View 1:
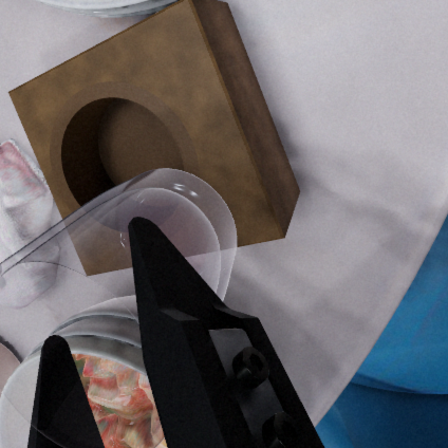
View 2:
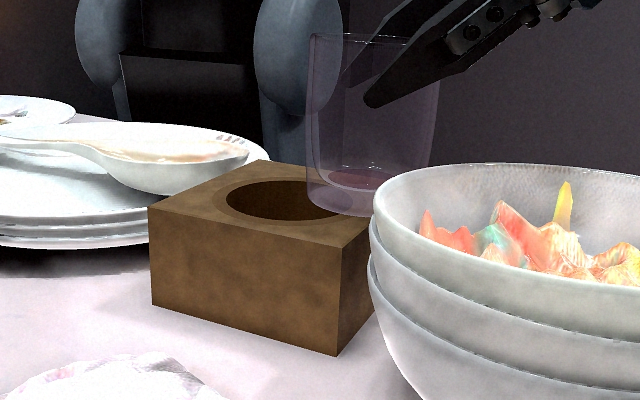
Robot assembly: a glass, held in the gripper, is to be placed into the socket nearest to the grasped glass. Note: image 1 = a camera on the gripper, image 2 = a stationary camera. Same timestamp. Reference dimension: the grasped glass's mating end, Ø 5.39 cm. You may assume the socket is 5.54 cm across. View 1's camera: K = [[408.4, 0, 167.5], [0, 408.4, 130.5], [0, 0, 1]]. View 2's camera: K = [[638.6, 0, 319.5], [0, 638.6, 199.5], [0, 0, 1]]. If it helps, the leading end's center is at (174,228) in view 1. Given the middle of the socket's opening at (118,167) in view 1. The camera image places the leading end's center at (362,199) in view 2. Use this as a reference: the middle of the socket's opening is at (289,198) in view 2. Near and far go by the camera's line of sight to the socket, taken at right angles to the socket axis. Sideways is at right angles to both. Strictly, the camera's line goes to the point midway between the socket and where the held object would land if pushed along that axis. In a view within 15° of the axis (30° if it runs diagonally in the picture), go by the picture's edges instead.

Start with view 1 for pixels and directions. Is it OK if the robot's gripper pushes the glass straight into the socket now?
No. Move the glass 31.8 mm up in the image and 3.3 mm away from the camera. Then slide it straight in.
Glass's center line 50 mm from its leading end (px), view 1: (106,311)
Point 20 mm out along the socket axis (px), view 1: (89,184)
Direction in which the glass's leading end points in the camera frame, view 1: [0.38, -0.23, 0.89]
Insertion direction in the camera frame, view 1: [0.40, -0.22, 0.89]
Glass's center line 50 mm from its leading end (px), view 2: (372,85)
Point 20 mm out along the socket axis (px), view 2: (290,154)
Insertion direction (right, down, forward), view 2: [-0.04, 0.95, 0.32]
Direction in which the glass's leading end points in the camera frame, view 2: [-0.06, 0.95, 0.31]
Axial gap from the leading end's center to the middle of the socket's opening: 0.7 mm
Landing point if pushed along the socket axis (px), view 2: (362,201)
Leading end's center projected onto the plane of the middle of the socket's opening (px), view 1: (175,227)
